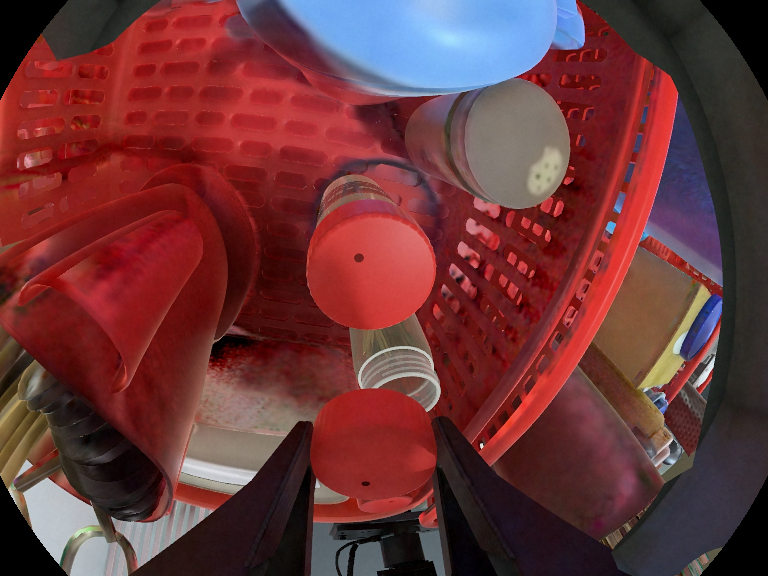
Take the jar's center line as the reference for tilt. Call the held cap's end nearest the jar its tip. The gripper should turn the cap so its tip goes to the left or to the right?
So the tip goes to the left.
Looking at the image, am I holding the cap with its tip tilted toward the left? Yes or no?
No
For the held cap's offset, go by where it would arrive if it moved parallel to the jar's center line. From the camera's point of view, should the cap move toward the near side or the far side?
Toward the far side.
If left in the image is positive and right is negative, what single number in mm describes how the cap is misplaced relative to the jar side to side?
+14.8 mm
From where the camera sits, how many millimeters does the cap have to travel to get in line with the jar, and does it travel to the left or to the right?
14.8 mm, to the right
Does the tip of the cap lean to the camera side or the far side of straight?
It leans to the far side, by 14°.
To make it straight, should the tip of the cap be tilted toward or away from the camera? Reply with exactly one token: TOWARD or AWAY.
TOWARD
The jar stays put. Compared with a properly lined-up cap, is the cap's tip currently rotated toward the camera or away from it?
The tip is rotated 14° away from the camera.
